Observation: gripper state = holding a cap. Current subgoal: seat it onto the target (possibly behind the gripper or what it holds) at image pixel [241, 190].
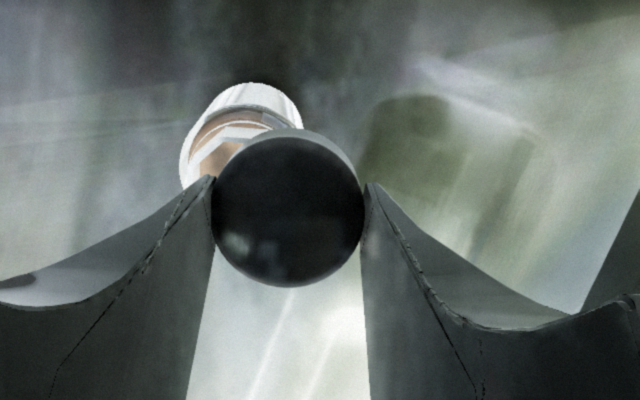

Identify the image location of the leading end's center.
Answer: [289, 198]
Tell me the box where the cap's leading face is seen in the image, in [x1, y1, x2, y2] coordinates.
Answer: [219, 127, 360, 264]
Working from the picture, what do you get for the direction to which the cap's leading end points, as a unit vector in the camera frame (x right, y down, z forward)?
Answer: [-0.01, -0.22, 0.97]
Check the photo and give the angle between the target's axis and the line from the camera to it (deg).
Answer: 16
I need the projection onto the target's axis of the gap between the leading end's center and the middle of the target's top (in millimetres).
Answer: 8.5
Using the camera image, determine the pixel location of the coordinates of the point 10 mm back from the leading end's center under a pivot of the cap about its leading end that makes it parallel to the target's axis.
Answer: [290, 209]
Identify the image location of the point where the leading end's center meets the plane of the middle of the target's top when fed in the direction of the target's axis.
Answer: [288, 189]
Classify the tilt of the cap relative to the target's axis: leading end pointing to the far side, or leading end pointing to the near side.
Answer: far side
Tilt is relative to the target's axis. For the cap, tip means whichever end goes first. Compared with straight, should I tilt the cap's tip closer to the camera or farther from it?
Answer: Closer to the camera.
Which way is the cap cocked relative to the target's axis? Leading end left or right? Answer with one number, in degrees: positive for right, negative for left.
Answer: 4
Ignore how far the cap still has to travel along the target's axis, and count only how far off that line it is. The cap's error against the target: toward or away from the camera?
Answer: Toward
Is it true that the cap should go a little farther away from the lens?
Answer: Yes
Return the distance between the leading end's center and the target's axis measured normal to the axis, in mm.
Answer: 12.9
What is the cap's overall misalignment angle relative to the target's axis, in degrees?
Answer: 5
